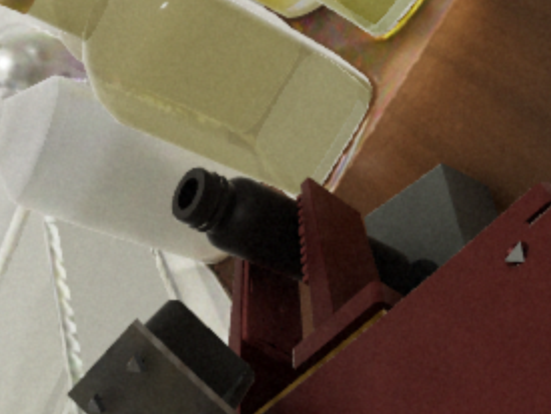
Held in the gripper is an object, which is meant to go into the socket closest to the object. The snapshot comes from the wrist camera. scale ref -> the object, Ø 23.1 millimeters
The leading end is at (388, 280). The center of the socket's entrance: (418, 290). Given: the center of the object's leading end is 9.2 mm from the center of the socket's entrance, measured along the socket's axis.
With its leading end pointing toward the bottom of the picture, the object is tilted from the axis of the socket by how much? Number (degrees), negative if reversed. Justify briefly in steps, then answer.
Leading end at (388, 280)
50 mm back along its center line: (286, 237)
If it were straight, that would be at (278, 246)
The difference has a component of 11.1 px toward the top of the picture
At about 3.19 px/mm, that's 11.1 / 3.19 = 3.5 mm
Its rear end leans asin(3.5 / 50) = 4° that way, so its leading end points toward the bottom of the picture
Final answer: +4
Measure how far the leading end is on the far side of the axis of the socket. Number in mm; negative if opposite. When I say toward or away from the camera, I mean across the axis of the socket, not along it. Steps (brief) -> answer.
Leading end at (388, 280), socket at (418, 290)
Gap along the axis ≈ 9.2 mm
Pushed straight in, it lands at (405, 285)
Its miss has a component of 14.5 px further from the camera
Scale that way ≈ 1.97 px/mm
Offset = 14.5 / 1.97 = 7.4 mm
Final answer: +7.4
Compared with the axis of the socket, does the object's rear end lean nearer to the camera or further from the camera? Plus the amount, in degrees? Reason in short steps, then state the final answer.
If it were straight, the object would be seen about 46° from end-on
It's seen about 43° from end-on
Its rear end leans 46 - 43 = 3° nearer to the camera, so its leading end points further from the camera
Final answer: 3° nearer
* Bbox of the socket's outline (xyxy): [394, 258, 444, 322]
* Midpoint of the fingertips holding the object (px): (297, 233)
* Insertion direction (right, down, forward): [0.70, 0.32, 0.64]
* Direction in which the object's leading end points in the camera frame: [0.64, 0.38, 0.66]
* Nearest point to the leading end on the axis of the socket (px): (401, 285)
